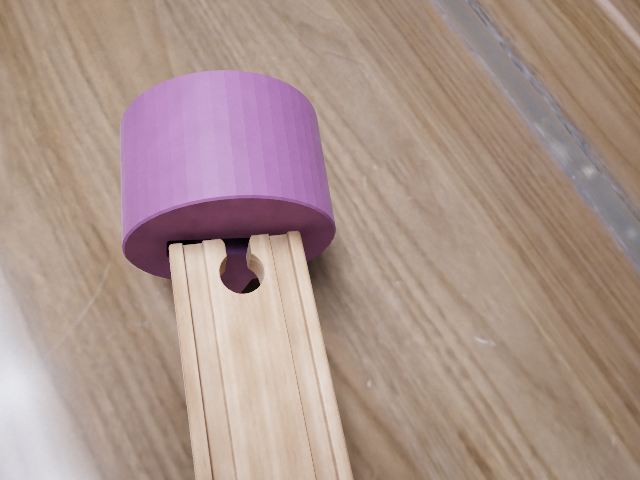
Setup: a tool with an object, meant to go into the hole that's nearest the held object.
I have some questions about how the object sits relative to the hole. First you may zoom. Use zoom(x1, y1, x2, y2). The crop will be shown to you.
zoom(50, 150, 380, 480)
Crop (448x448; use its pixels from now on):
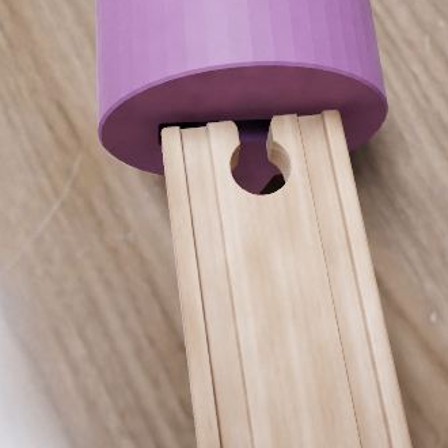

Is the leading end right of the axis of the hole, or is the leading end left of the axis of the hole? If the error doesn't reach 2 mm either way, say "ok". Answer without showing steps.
ok

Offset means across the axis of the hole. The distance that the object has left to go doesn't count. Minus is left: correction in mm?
-1 mm

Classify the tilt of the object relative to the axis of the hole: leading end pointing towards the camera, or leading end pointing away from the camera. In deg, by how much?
away, 1°

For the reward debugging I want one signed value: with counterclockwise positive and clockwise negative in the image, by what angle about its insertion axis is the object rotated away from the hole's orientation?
2°

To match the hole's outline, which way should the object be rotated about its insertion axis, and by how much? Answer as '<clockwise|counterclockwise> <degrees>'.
clockwise 2

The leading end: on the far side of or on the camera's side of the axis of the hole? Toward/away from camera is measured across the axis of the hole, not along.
camera's side

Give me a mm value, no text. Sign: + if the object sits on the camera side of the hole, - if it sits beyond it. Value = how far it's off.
5

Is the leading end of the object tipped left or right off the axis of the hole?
left
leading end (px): (250, 128)
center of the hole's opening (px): (247, 130)
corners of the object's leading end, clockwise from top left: (160, 126), (339, 107), (331, 129), (162, 148)
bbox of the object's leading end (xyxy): [160, 107, 339, 148]
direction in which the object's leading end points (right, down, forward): [-0.21, -0.89, 0.40]
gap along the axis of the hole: 2 mm
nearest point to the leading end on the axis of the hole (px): (248, 137)
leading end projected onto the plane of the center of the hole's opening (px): (250, 121)
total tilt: 4°
